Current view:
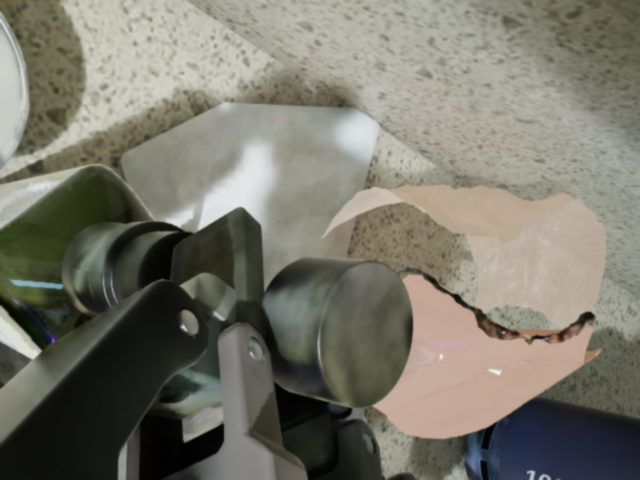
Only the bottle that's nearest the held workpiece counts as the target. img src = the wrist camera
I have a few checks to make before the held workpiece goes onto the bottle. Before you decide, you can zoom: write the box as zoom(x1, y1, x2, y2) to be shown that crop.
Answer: zoom(80, 90, 470, 480)
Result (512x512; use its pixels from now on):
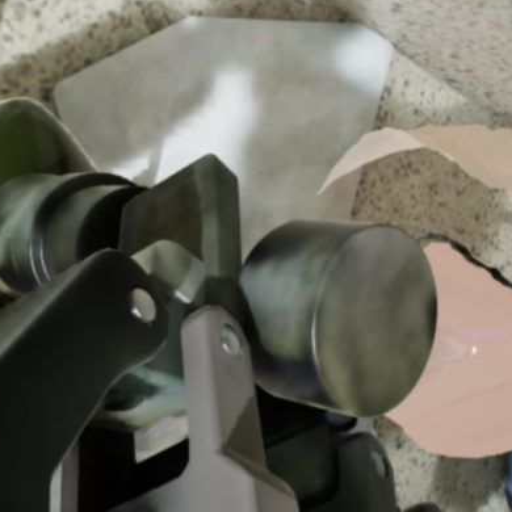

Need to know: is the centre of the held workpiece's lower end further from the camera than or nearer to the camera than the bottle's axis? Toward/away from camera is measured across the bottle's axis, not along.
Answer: further

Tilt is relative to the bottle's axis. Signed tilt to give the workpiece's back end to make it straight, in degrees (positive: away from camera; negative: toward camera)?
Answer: -11°

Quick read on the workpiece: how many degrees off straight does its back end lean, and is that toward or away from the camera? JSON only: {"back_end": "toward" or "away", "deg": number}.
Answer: {"back_end": "away", "deg": 11}

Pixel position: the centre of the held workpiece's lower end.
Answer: (294, 307)

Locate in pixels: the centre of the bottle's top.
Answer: (138, 250)

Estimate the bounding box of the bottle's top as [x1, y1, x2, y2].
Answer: [76, 185, 195, 315]

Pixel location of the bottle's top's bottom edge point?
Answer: (127, 315)

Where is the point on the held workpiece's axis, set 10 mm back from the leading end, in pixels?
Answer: (338, 314)

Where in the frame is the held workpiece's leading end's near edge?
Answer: (229, 297)

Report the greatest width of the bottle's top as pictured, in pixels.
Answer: 130

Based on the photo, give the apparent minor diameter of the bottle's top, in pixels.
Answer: 118

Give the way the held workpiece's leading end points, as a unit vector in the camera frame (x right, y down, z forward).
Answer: [-0.72, -0.03, 0.69]

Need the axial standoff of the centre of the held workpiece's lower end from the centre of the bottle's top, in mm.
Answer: 34.4

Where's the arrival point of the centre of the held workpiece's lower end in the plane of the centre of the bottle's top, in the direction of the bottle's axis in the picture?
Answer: (196, 289)

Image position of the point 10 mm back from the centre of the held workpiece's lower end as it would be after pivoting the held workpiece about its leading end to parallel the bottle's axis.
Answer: (329, 313)
